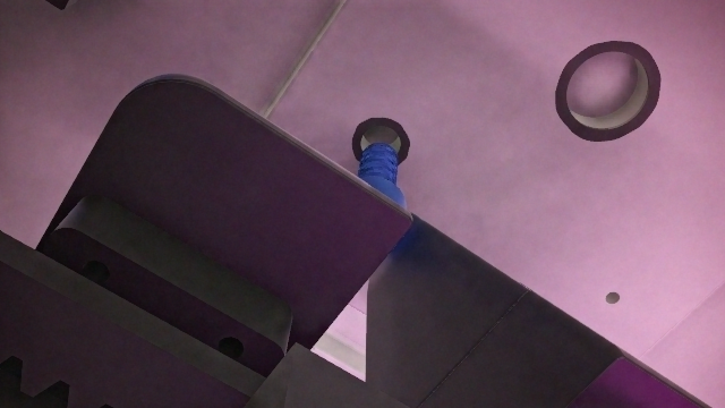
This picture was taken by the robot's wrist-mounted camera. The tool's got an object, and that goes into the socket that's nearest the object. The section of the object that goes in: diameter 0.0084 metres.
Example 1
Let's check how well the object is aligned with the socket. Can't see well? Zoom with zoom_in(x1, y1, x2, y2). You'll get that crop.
zoom_in(330, 90, 450, 210)
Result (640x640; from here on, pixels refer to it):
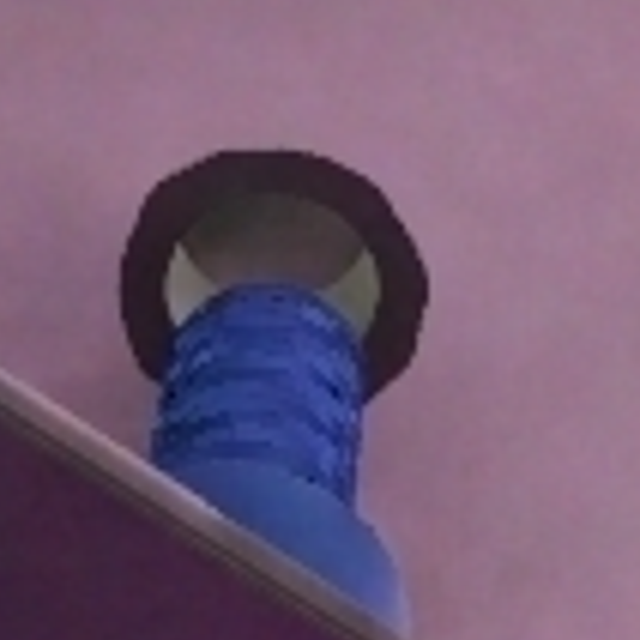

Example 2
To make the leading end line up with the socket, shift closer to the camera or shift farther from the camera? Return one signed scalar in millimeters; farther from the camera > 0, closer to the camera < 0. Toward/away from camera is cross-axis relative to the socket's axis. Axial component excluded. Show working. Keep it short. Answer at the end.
Leading end at (265, 370), socket at (271, 293)
Gap along the axis ≈ 1.1 mm
Pushed straight in, it lands at (265, 361)
Its miss has a component of 67.6 px farther from the camera
Scale that way ≈ 22.37 px/mm
Offset = 67.6 / 22.37 = 3.0 mm
=> -3.0

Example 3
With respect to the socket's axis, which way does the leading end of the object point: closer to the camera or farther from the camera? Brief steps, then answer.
Leading end at (265, 370)
10 mm back along its center line: (253, 487)
If it were straight, that would be at (262, 471)
The difference has a component of 17.4 px farther from the camera
At about 23.24 px/mm, that's 17.4 / 23.24 = 0.7 mm
Its back end leans asin(0.7 / 10) = 4° that way, so its leading end points closer to the camera
=> closer
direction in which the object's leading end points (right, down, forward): [0.07, -0.51, 0.86]
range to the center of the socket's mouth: 16.2 cm
